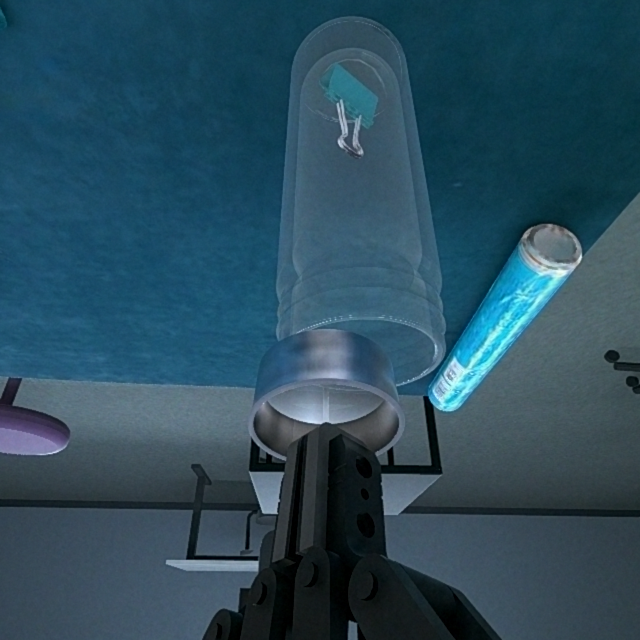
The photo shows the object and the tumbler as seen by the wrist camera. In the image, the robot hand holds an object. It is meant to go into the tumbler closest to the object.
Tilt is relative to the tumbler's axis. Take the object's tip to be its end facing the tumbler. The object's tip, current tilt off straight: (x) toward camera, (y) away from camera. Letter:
y
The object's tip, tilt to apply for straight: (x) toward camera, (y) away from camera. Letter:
x
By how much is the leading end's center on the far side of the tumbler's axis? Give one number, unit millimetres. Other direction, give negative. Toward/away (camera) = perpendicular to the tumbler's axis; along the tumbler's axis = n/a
-4.0
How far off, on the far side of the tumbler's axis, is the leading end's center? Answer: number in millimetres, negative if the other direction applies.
-4.0
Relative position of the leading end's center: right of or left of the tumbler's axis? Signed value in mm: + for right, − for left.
-13.0
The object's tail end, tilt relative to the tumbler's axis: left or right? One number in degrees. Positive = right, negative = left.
1
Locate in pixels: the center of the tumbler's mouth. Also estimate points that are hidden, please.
(361, 359)
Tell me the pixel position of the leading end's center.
(325, 375)
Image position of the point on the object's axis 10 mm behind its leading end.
(325, 398)
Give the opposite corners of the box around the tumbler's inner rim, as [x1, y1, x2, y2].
[287, 320, 435, 388]
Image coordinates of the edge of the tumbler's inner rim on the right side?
(435, 357)
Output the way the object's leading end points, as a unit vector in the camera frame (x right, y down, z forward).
[0.00, -0.70, 0.71]
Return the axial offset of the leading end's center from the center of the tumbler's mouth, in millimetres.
8.2
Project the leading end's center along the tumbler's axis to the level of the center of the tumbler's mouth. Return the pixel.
(325, 354)
